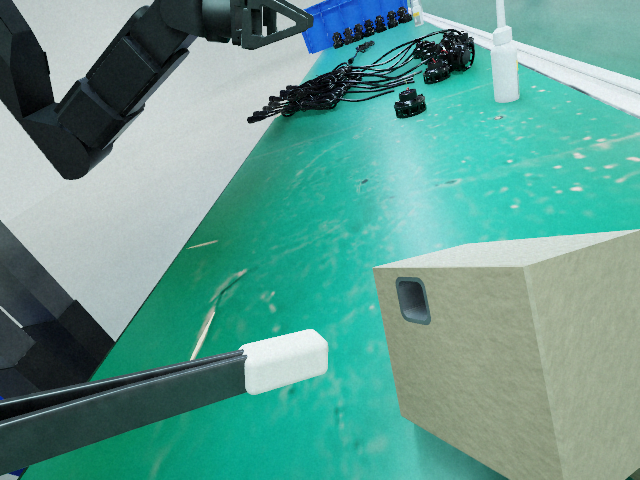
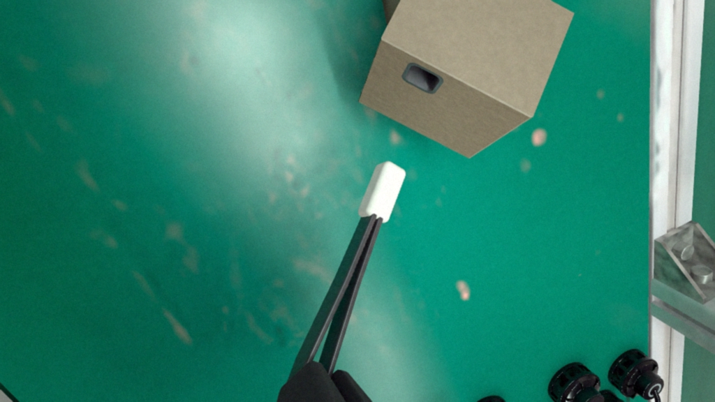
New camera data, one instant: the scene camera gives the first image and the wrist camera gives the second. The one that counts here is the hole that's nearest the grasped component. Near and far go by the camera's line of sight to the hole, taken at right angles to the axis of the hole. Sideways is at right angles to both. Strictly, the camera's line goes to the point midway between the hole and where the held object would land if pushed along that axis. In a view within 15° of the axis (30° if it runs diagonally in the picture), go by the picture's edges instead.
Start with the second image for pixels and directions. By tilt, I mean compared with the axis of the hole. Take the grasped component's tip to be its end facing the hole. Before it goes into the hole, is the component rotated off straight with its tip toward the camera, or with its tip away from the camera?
It's rotated with its tip away from the camera.

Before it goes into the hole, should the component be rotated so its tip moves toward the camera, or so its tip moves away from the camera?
It should be rotated so its tip moves toward the camera.

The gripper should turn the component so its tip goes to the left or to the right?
So the tip goes to the right.

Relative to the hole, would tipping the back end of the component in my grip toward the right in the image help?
No

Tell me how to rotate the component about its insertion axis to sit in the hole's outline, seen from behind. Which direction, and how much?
Counterclockwise, 17 degrees

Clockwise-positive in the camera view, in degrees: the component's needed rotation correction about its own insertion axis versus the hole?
-17°

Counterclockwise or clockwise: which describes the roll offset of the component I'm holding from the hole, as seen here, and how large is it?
Clockwise, 17°.

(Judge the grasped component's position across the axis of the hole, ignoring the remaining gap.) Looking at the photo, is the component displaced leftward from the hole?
No

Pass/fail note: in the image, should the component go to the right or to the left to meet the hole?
To the left

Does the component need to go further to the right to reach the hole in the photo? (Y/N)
N

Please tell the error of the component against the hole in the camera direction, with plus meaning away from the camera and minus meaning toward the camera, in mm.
+4.0 mm
